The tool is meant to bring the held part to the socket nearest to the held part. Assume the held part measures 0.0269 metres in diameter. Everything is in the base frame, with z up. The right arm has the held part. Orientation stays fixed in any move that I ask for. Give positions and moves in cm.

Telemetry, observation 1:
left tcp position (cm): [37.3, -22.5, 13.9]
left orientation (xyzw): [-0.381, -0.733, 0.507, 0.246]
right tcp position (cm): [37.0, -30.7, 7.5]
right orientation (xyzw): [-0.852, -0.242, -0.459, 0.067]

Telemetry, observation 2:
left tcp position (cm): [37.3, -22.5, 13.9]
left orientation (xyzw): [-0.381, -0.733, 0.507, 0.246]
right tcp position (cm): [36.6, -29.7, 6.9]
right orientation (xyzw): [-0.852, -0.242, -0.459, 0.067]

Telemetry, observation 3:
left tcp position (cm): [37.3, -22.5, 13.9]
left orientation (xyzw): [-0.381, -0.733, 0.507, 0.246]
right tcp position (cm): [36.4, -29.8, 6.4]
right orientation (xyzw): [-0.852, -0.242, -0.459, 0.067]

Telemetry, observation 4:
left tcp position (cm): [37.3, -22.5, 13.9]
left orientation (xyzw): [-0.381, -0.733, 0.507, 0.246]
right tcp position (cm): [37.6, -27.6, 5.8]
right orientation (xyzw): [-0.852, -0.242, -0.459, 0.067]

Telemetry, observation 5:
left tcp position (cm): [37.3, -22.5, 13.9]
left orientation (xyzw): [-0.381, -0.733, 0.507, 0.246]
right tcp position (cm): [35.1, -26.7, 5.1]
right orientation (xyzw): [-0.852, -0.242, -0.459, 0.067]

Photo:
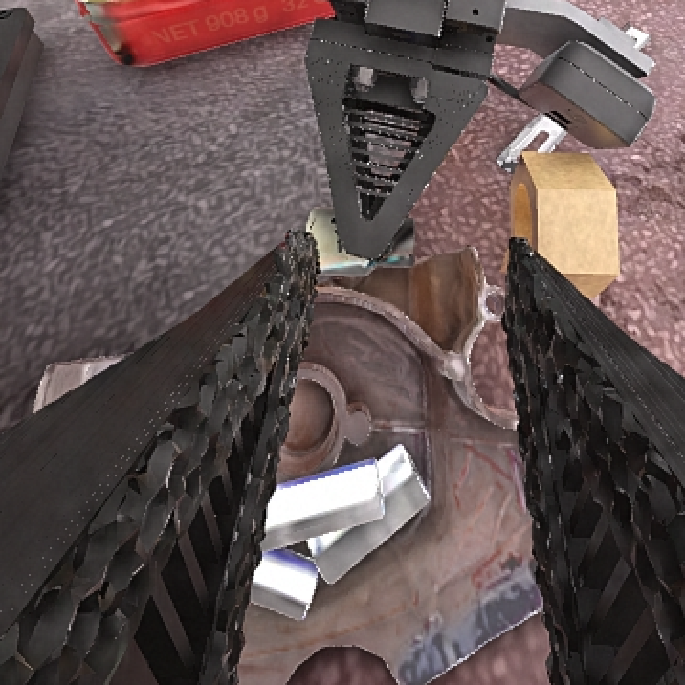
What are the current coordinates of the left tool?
[37.3, -22.5, 13.9]
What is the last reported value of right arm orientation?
[-0.852, -0.242, -0.459, 0.067]
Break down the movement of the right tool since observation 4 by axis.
[-2.5, 0.9, -0.7]
